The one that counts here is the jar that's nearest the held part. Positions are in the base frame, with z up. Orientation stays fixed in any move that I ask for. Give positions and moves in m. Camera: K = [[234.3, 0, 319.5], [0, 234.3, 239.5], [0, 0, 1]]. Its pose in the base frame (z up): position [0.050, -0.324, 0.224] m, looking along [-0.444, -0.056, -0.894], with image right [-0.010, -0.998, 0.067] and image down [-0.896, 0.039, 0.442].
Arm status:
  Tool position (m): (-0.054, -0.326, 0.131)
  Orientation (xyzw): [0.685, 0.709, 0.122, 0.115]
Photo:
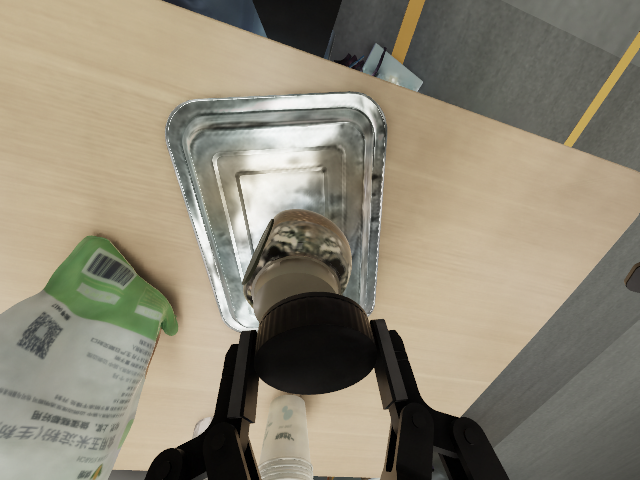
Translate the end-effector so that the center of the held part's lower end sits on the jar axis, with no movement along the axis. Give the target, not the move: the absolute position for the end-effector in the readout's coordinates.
(-0.054, -0.315, 0.131)
